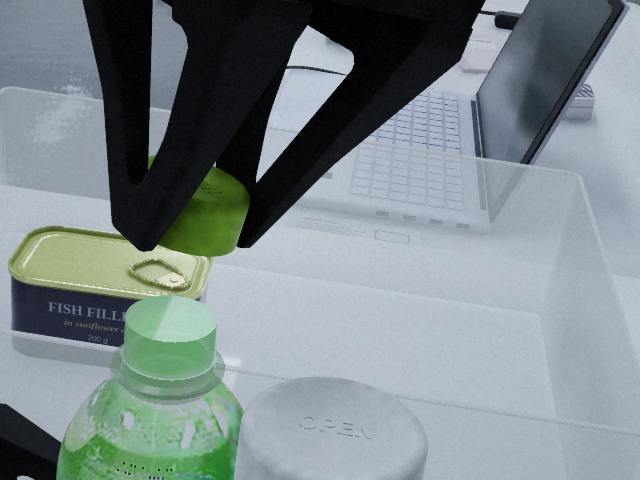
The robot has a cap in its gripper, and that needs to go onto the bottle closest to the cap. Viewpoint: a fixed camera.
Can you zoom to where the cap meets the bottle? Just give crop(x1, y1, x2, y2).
crop(0, 150, 330, 480)
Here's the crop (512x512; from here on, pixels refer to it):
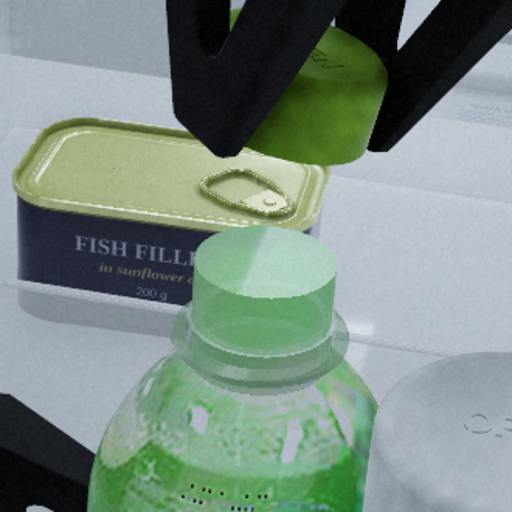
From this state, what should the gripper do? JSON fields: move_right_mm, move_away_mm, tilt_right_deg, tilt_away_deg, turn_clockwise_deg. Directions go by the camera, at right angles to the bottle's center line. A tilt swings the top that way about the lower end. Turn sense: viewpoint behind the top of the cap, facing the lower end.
{"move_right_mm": -0.3, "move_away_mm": 15.6, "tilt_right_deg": -13, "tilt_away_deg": -2, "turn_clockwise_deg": 0}
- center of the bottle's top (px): [266, 260]
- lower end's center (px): [278, 119]
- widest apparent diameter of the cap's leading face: 185 px
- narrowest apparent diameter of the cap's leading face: 72 px
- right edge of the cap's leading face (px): [366, 144]
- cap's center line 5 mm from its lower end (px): [287, 92]
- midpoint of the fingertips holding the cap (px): [282, 136]
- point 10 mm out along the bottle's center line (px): [270, 211]
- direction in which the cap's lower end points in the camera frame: [-0.33, 0.87, 0.36]
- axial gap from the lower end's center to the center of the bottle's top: 35.8 mm
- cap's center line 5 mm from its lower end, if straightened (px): [281, 91]
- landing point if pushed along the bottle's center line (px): [264, 305]
